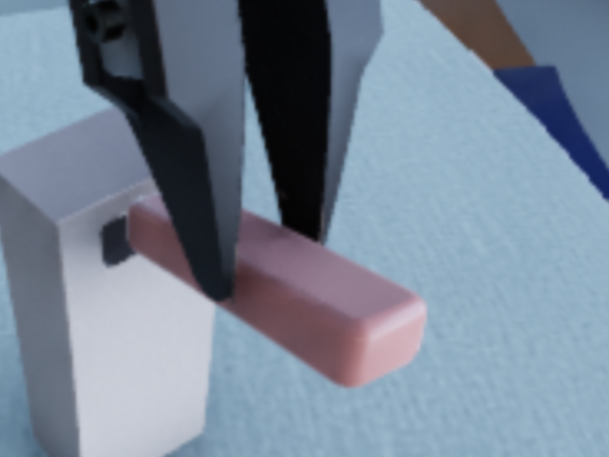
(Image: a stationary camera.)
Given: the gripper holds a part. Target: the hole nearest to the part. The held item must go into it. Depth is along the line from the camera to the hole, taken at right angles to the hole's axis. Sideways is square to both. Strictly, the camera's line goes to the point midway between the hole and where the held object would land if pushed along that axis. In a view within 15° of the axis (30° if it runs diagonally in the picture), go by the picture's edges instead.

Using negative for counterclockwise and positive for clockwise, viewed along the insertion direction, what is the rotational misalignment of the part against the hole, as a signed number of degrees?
+11°
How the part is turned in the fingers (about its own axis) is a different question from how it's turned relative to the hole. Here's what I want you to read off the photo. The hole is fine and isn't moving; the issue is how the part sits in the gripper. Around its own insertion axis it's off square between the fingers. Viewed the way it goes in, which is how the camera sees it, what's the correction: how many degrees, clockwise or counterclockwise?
7 degrees counterclockwise
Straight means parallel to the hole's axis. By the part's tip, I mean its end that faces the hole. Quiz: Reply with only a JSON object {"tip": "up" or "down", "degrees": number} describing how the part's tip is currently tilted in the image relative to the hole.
{"tip": "down", "degrees": 6}
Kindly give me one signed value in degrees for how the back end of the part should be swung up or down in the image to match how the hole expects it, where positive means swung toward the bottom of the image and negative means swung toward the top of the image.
+6°
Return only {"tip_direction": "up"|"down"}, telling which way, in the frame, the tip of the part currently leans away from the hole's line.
{"tip_direction": "down"}
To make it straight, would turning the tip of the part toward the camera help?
Yes
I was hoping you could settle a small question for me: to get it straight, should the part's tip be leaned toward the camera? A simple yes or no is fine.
Yes
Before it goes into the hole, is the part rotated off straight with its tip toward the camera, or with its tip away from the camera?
It's rotated with its tip away from the camera.
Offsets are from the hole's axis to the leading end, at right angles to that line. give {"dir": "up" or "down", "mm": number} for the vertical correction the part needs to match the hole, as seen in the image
{"dir": "down", "mm": 3.9}
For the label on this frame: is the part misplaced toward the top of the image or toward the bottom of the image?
Top
